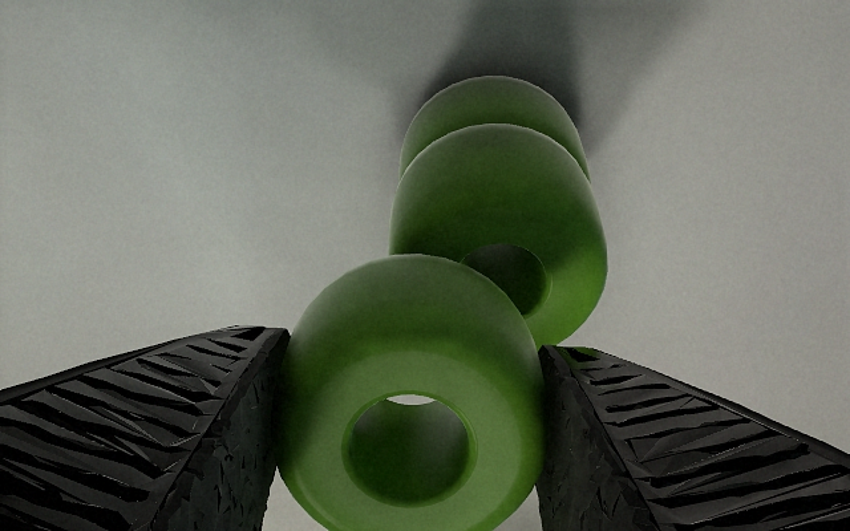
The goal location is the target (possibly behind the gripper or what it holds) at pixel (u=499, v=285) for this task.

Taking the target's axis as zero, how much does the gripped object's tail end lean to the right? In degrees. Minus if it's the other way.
0
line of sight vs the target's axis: 36 deg
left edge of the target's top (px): [394, 290]
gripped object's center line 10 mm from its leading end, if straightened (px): [411, 419]
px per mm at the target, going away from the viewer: 6.5
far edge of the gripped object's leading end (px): [419, 457]
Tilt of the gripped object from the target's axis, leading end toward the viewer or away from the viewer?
away
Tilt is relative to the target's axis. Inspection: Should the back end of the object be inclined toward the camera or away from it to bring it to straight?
The back end should be inclined 13° away from the camera.
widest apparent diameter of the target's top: 210 px
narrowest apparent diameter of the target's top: 168 px
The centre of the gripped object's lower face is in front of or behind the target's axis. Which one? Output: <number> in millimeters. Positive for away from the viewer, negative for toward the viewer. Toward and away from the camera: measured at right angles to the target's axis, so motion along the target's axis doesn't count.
0.6
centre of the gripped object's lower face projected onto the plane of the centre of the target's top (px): [412, 293]
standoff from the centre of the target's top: 12.4 mm
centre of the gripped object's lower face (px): [412, 358]
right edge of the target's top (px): [606, 280]
